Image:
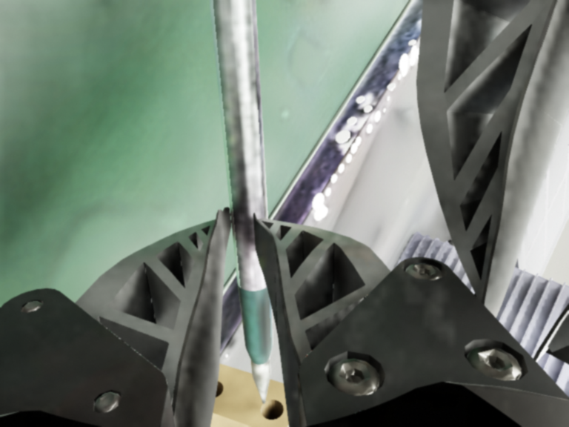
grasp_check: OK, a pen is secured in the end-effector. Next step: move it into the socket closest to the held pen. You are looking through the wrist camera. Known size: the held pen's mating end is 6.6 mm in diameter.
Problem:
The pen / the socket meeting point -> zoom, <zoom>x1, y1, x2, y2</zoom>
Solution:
<zoom>190, 307, 310, 427</zoom>
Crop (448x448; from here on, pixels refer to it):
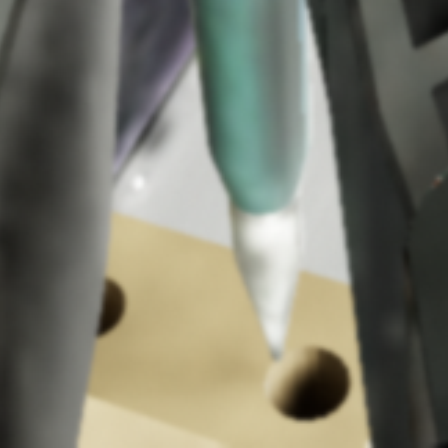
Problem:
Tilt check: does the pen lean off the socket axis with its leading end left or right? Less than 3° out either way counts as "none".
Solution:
none
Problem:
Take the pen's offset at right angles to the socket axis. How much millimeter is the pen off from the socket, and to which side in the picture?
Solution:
2.9 mm to the left
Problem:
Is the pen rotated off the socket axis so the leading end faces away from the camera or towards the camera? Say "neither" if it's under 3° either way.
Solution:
neither
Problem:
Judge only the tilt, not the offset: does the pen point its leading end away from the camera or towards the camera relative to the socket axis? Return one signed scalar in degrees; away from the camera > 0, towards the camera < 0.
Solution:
-0.8
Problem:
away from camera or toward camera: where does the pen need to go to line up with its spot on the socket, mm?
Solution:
toward camera, 1.5 mm
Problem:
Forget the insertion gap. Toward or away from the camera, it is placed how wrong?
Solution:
Too far away from the camera
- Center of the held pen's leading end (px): x=277, y=357
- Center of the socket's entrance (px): x=307, y=382
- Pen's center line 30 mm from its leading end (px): x=259, y=125
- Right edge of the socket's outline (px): x=350, y=379
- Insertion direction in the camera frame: [0.02, 0.90, 0.44]
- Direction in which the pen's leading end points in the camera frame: [0.03, 0.90, 0.43]
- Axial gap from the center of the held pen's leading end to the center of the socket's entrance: 2.0 mm
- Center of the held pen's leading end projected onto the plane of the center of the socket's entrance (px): x=277, y=371
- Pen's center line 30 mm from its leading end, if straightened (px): x=263, y=128
